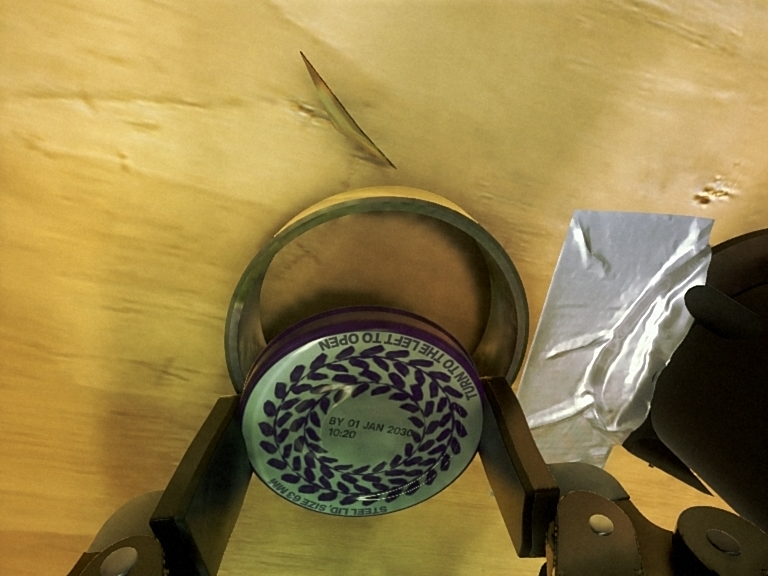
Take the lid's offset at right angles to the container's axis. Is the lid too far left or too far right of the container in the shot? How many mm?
Left, 6 mm

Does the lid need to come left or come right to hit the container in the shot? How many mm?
Right, 6 mm

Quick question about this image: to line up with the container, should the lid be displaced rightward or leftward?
It should be displaced rightward.

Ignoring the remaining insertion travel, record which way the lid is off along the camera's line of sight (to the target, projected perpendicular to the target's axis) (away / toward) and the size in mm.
Away, 17 mm
